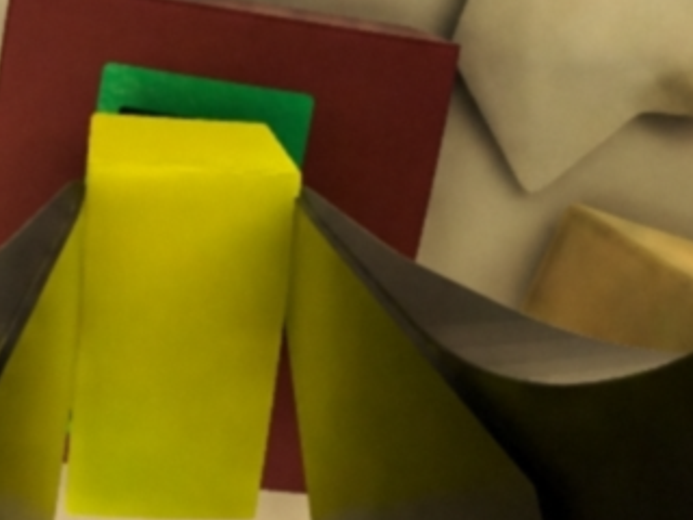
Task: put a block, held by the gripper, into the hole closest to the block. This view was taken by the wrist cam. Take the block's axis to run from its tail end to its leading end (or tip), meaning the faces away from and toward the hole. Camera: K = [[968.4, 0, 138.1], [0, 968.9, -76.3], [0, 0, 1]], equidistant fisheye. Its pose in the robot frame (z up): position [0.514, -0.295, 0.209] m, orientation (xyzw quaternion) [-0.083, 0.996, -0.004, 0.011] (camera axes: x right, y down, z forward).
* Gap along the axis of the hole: 12 mm
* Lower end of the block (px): [165, 281]
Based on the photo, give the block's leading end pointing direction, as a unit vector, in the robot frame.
[0.06, -0.02, -1.00]
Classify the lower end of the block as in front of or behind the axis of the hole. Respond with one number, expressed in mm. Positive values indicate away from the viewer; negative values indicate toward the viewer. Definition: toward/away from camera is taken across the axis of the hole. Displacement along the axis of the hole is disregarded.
-3
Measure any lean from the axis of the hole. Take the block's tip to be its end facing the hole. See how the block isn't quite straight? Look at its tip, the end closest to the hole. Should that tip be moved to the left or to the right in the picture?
Right
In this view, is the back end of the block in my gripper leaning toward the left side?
No
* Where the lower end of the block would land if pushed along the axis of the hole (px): [165, 258]
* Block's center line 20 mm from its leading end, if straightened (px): [166, 325]
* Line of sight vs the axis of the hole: 20°
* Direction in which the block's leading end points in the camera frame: [-0.03, -0.02, 1.00]
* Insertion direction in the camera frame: [0.02, 0.01, 1.00]
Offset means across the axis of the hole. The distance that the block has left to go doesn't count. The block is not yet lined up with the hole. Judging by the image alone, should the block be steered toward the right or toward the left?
Toward the right
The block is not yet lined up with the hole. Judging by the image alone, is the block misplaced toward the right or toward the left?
Toward the left
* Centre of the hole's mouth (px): [174, 274]
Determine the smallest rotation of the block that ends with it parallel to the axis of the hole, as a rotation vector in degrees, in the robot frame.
[1, 3, 0]
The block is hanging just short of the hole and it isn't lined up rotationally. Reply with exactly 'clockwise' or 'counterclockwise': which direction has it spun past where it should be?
counterclockwise
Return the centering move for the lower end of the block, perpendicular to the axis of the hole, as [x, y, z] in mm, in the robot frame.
[-2.2, 2.9, 0.0]
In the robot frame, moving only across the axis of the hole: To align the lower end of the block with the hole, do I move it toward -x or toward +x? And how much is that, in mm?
2 mm -x
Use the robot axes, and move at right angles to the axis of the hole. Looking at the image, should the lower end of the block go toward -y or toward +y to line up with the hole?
+y
